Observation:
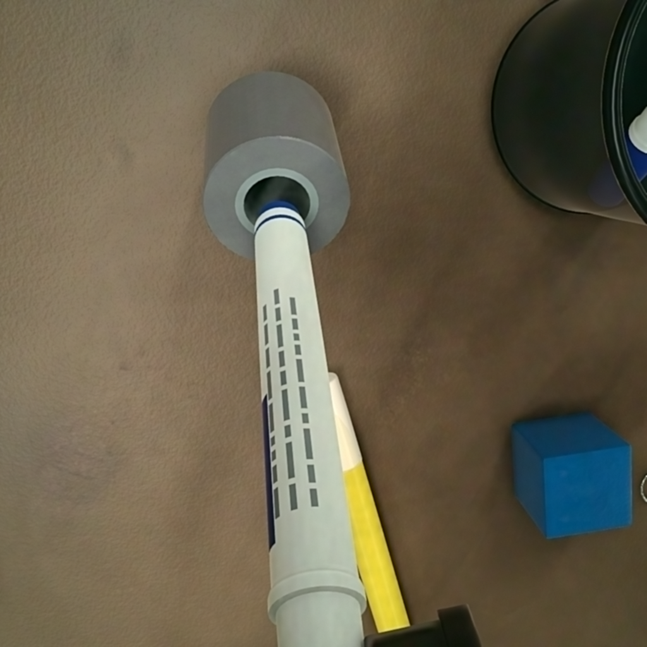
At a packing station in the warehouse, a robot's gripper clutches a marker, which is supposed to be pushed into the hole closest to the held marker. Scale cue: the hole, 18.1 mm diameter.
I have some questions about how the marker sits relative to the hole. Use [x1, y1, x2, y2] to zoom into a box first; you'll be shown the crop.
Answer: [180, 130, 380, 330]
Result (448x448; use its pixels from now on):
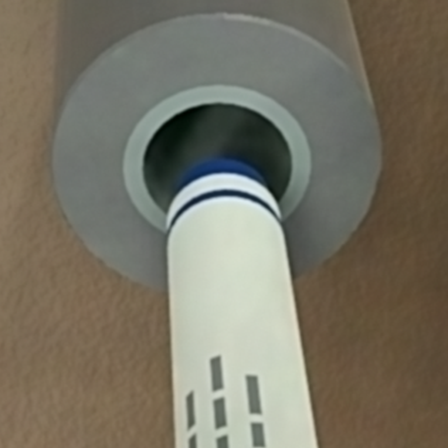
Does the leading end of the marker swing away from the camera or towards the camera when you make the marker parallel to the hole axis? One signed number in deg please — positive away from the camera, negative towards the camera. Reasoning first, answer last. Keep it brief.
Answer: Leading end at (221,198)
30 mm back along its center line: (237,354)
If it were straight, that would be at (237,358)
The difference has a component of 3.3 px towards the camera
At about 7.22 px/mm, that's 3.3 / 7.22 = 0.5 mm
Its rear end leans asin(0.5 / 30) = 1° that way, so its leading end points away from the camera
=> -1
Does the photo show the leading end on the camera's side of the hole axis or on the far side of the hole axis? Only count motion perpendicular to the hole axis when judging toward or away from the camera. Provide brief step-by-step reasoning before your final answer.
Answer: Leading end at (221,198), hole at (217,168)
Gap along the axis ≈ 2.6 mm
Pushed straight in, it lands at (220,186)
Its miss has a component of 17.5 px away from the camera
Scale that way ≈ 6.99 px/mm
Offset = 17.5 / 6.99 = 2.5 mm
=> Far side
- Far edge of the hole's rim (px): (224,230)
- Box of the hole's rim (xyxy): [142, 102, 292, 230]
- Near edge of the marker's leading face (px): (217,157)
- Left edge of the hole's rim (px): (142,175)
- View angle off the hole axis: 33°
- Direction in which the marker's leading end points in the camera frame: [-0.10, -0.67, 0.74]
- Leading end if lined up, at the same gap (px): (219,180)
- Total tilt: 1°
